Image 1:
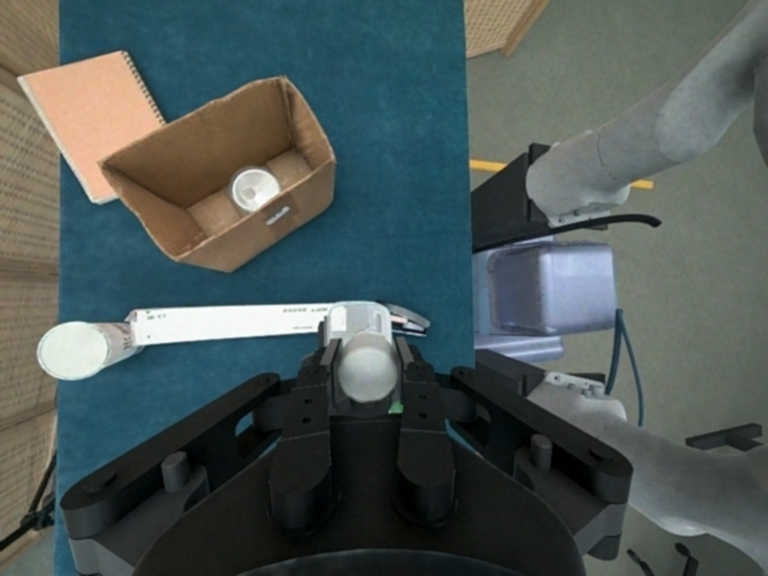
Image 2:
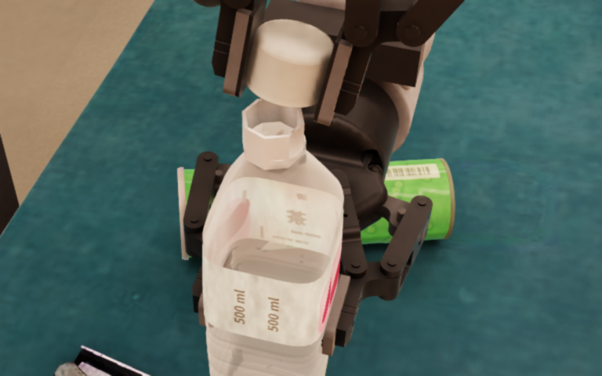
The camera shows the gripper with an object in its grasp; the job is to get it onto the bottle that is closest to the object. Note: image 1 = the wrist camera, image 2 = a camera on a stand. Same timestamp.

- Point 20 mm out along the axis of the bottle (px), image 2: (273, 79)
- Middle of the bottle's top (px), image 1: (371, 351)
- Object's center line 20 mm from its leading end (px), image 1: (367, 375)
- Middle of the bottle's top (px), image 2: (273, 117)
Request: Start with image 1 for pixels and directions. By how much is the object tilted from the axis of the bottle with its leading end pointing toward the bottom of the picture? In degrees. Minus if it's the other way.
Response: -11
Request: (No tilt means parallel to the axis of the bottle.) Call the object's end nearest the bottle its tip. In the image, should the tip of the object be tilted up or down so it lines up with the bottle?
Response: down
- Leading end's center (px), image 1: (368, 358)
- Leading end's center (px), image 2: (285, 84)
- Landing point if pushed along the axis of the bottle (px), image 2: (284, 119)
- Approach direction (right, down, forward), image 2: [-0.03, 0.69, 0.72]
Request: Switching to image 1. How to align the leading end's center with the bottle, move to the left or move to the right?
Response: Right
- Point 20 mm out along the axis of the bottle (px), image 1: (376, 359)
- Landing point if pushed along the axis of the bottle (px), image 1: (364, 351)
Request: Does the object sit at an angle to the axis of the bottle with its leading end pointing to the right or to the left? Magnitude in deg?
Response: Right, 8°
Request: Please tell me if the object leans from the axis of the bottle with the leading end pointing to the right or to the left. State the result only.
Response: Right
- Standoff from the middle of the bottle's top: 18.6 mm
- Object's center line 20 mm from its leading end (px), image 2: (295, 41)
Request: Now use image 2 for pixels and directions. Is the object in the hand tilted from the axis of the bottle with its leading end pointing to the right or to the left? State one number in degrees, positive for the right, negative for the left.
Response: -10
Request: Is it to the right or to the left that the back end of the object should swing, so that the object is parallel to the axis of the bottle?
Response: Left
